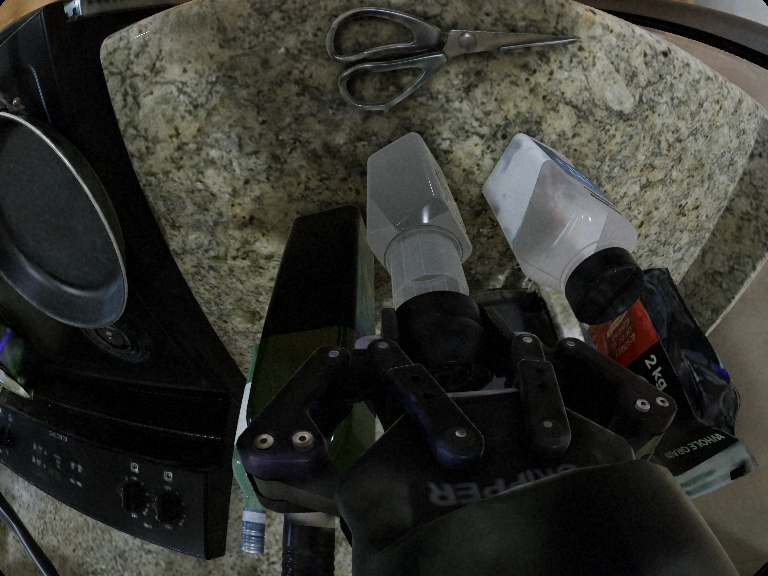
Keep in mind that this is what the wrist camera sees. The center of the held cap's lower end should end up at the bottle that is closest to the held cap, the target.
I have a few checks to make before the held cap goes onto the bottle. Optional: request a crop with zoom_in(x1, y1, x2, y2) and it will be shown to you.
zoom_in(330, 230, 490, 390)
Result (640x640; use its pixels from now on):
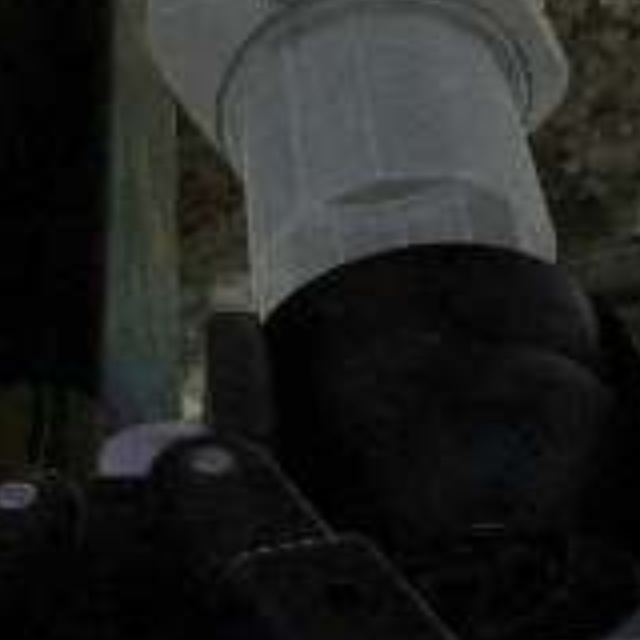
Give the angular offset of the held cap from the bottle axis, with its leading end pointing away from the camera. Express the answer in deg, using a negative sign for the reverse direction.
-3
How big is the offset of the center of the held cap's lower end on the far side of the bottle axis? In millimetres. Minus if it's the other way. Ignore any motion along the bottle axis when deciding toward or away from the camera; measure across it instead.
8
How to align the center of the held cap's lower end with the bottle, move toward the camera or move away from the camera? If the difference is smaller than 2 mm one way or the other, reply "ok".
Toward
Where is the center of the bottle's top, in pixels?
(405, 279)
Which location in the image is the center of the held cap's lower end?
(421, 353)
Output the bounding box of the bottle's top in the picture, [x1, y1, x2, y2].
[253, 168, 555, 373]
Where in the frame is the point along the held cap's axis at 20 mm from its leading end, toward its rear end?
(441, 481)
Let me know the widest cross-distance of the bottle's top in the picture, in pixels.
303 px
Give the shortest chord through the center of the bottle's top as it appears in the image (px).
198 px
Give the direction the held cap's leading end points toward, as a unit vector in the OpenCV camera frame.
[-0.04, -0.76, 0.65]
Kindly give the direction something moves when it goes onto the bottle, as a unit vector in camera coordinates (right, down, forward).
[-0.04, -0.72, 0.69]
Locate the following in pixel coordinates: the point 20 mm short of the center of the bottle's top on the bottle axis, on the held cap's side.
(426, 400)
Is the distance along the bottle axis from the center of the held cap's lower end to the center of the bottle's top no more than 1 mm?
No
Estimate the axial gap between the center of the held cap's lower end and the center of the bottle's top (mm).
6 mm
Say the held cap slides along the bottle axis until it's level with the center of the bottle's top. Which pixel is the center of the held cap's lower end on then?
(415, 318)
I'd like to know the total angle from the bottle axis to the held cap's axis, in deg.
3°
